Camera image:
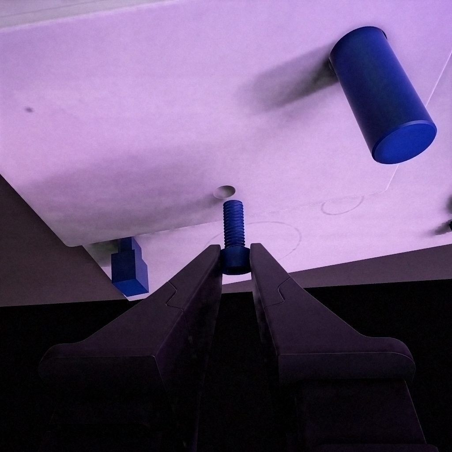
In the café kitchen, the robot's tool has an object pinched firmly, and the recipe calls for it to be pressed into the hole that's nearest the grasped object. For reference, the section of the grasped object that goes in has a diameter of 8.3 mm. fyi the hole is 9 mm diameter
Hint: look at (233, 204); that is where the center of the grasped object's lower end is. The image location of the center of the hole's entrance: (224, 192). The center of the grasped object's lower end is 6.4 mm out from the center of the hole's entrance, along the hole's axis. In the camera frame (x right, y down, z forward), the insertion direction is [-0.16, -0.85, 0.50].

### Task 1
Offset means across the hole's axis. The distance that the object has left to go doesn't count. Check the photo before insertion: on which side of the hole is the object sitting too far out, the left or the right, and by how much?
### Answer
The right, 2.5 mm
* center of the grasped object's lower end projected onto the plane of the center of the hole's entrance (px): (230, 191)
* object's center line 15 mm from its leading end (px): (235, 238)
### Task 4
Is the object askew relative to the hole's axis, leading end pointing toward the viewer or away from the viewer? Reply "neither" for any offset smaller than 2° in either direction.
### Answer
toward
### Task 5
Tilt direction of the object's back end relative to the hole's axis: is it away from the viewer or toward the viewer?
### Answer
away
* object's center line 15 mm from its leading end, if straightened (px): (239, 236)
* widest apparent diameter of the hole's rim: 22 px
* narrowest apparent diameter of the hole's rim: 12 px
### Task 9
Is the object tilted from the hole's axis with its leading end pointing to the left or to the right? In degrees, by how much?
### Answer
7.4° right
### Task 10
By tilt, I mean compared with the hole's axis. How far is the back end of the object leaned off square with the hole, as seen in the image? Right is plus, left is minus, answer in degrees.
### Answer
-7.4°
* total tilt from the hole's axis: 10.5°
